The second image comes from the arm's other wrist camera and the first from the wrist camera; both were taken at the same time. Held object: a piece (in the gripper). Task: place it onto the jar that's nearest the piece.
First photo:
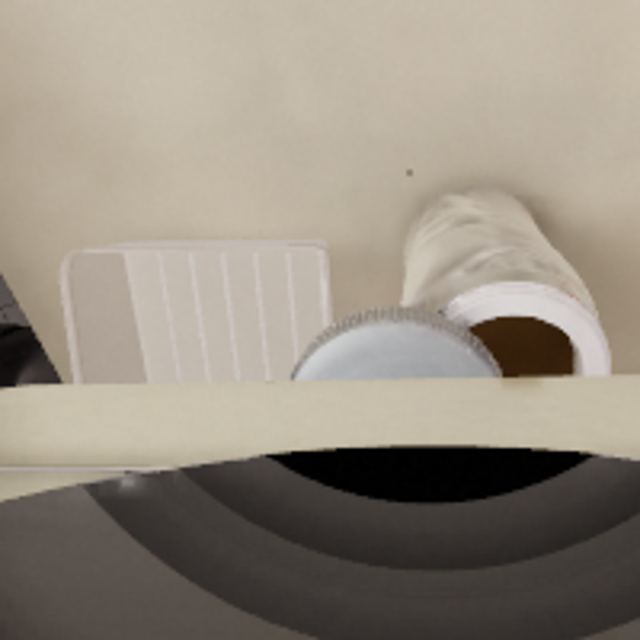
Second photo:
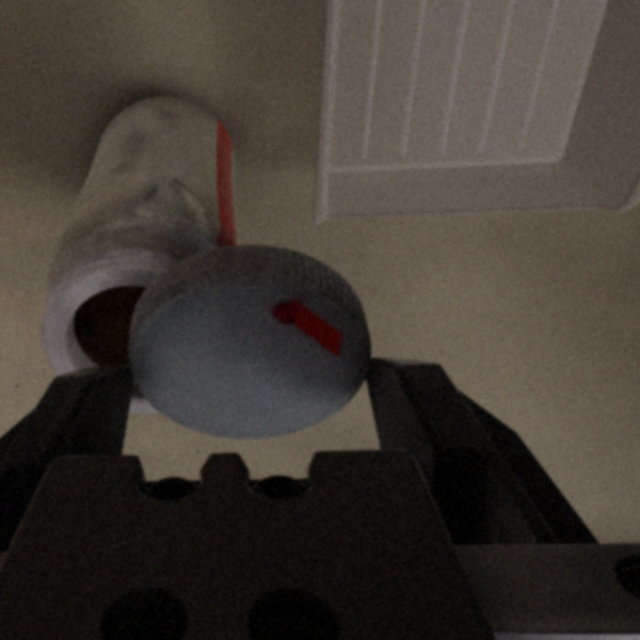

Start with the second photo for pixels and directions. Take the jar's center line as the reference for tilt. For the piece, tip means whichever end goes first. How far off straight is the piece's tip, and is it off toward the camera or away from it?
5.4°, toward the camera

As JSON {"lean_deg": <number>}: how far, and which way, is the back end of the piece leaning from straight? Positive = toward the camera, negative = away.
{"lean_deg": -5.4}

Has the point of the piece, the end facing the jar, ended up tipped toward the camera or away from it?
Toward the camera

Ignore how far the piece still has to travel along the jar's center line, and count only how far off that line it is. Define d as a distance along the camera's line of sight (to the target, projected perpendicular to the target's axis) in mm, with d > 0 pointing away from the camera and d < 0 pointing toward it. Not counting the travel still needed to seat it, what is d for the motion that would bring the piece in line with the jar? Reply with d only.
8.2

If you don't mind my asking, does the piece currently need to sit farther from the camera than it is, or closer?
farther

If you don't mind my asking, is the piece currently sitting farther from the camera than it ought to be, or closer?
closer

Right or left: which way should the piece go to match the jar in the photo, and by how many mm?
Left, 25.0 mm
